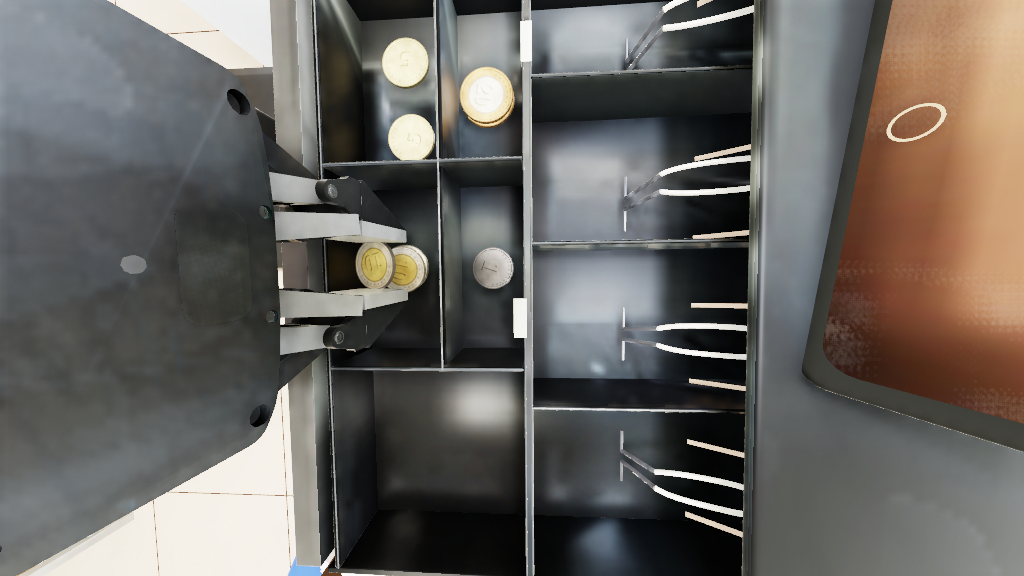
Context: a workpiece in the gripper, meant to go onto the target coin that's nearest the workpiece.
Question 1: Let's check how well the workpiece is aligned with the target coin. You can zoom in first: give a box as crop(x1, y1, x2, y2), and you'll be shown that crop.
crop(320, 190, 460, 330)
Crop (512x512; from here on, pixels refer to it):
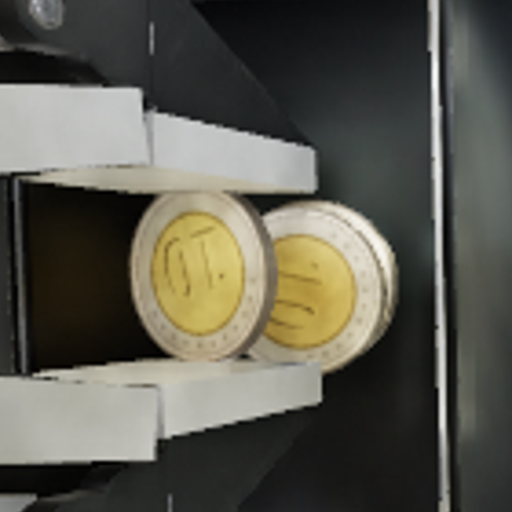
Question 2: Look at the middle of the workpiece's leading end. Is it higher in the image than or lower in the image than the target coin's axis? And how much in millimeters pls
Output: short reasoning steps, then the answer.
Leading end at (206, 273), target coin at (299, 292)
Gap along the axis ≈ 11.8 mm
Pushed straight on, it lands at (245, 275)
Its miss has a component of 14.2 px toward the top of the picture
Scale that way ≈ 6.34 px/mm
Offset = 14.2 / 6.34 = 2.2 mm
Answer: Higher, 2.2 mm
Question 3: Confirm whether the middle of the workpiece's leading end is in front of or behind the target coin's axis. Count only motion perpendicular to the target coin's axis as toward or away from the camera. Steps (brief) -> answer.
Leading end at (206, 273), target coin at (299, 292)
Gap along the axis ≈ 11.8 mm
Pushed straight on, it lands at (245, 275)
Its miss has a component of 55.0 px away from the viewer
Scale that way ≈ 6.18 px/mm
Offset = 55.0 / 6.18 = 8.9 mm
Answer: Behind
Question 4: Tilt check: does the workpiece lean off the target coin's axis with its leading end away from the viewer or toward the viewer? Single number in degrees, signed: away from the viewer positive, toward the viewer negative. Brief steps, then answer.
If it were straight, the workpiece would be seen about 28° from end-on
It's seen about 46° from end-on
Its tail end leans 46 - 28 = 18° away from the viewer, so its leading end points toward the viewer
Answer: -18
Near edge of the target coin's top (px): (383, 295)
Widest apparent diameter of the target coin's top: 170 px
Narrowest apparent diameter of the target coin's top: 163 px
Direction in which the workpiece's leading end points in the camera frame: [0.38, -0.07, 0.92]
